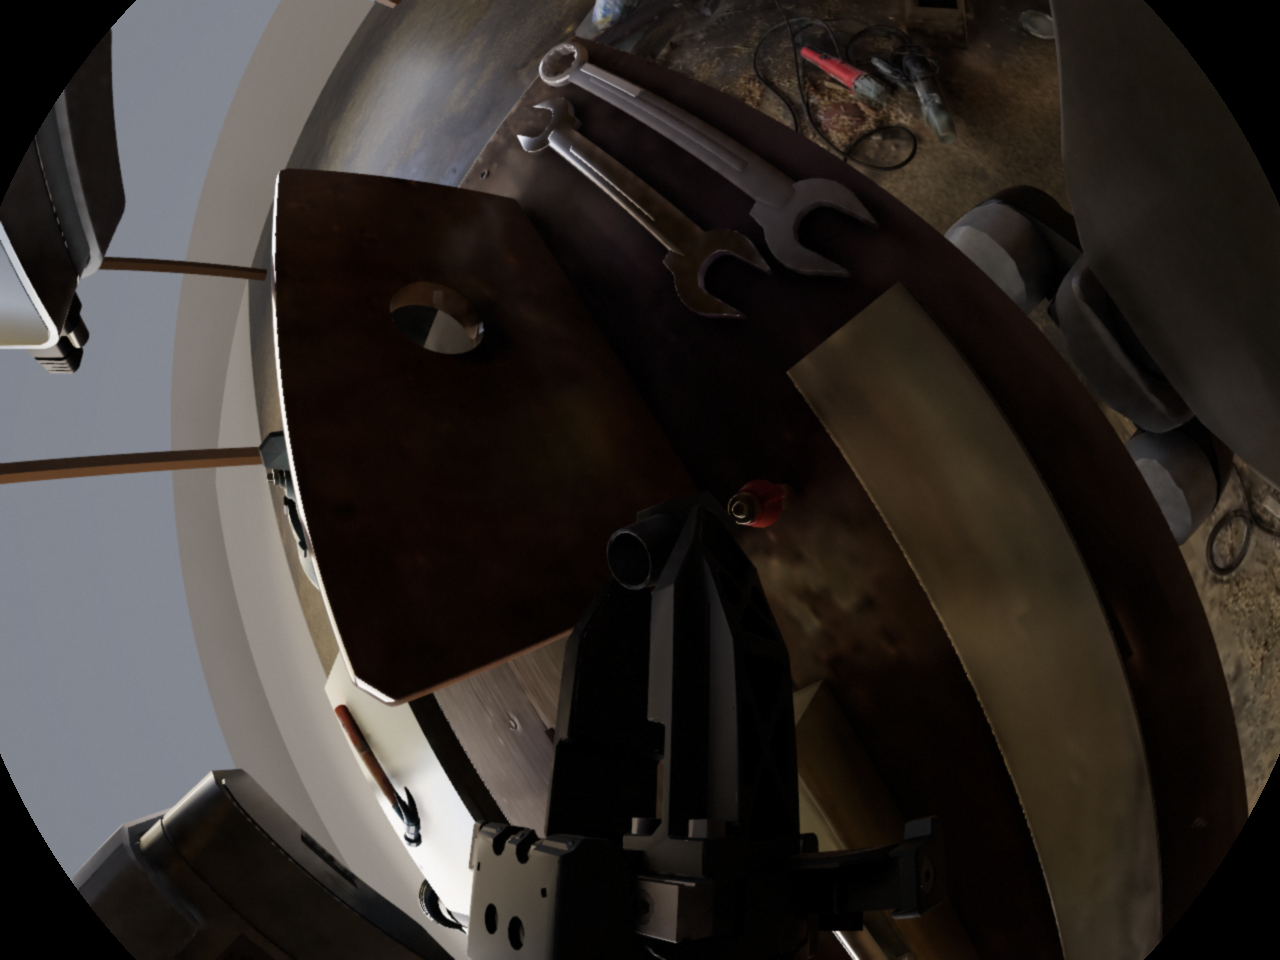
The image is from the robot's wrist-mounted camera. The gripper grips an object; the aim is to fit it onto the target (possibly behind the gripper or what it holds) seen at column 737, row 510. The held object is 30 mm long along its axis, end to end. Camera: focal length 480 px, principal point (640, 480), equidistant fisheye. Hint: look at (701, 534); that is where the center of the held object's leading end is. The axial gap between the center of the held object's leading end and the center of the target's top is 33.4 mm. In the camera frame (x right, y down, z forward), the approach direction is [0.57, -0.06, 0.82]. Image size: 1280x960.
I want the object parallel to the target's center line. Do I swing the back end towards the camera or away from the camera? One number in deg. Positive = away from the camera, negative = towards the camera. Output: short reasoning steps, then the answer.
If it were straight, the object would be seen about 29° from end-on
It's seen about 36° from end-on
Its back end leans 36 - 29 = 7° away from the camera, so its leading end points towards the camera
Answer: -7
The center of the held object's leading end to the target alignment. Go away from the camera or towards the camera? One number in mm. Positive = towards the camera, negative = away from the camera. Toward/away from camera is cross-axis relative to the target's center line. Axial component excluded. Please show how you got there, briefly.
Leading end at (701, 534), target at (737, 510)
Gap along the axis ≈ 33.4 mm
Pushed straight on, it lands at (746, 518)
Its miss has a component of 6.1 px towards the camera
Scale that way ≈ 2.69 px/mm
Offset = 6.1 / 2.69 = 2.3 mm
Answer: -2.3
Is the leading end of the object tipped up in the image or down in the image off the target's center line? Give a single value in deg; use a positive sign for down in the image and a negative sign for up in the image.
0
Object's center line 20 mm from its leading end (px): (656, 550)
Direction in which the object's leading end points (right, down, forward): [0.66, -0.11, 0.74]
